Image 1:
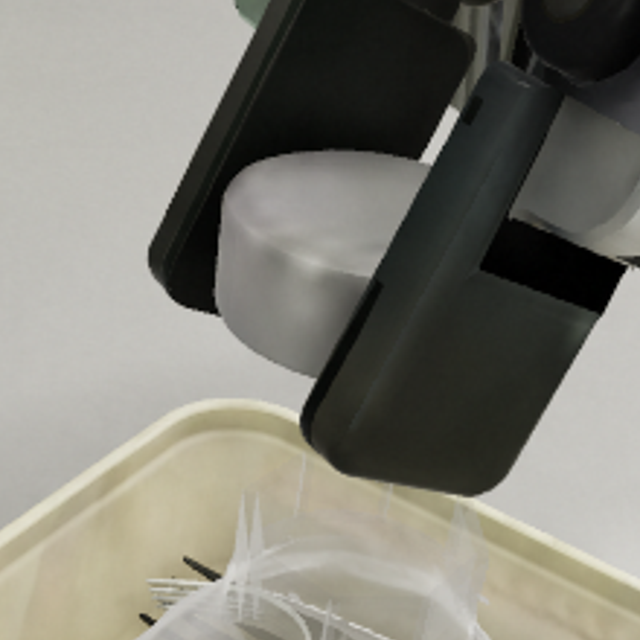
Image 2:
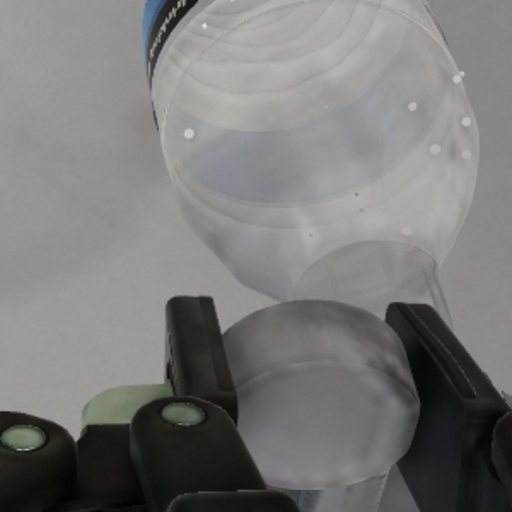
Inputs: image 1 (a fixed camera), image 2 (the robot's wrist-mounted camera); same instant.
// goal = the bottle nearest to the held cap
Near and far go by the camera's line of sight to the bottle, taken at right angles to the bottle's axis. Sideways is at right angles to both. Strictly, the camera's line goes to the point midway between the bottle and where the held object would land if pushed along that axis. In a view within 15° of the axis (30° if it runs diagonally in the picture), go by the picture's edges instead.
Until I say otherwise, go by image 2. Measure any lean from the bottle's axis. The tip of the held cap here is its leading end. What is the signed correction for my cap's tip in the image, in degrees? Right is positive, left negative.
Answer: -3°
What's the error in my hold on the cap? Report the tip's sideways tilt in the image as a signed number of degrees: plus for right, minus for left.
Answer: 3°
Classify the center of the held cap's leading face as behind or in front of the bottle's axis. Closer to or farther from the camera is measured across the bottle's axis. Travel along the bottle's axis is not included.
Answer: In front
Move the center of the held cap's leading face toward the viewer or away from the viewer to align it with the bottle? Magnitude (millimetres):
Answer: 12 mm away
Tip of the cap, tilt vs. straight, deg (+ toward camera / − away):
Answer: -2°
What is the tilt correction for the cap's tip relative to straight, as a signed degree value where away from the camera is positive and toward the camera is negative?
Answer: -2°
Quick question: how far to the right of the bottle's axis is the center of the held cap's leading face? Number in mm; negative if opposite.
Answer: -13
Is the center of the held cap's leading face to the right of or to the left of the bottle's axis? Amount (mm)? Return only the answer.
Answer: 13 mm left
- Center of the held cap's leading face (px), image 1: [364, 316]
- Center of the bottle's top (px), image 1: [366, 523]
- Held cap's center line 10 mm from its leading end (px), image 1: [377, 226]
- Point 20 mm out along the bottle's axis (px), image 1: [400, 349]
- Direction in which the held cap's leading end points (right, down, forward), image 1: [-0.19, 0.85, 0.49]
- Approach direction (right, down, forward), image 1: [-0.21, 0.82, 0.54]
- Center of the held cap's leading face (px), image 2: [303, 365]
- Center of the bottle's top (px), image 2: [380, 332]
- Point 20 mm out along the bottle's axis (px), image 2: [414, 434]
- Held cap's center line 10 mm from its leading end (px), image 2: [313, 419]
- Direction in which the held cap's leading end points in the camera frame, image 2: [0.04, -0.61, 0.79]
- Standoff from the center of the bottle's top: 12 mm
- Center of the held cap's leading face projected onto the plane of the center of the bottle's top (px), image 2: [288, 305]
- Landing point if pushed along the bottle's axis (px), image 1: [347, 414]
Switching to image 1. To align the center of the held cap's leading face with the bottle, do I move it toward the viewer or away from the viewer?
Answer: Toward
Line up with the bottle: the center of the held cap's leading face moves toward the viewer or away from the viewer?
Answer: Toward
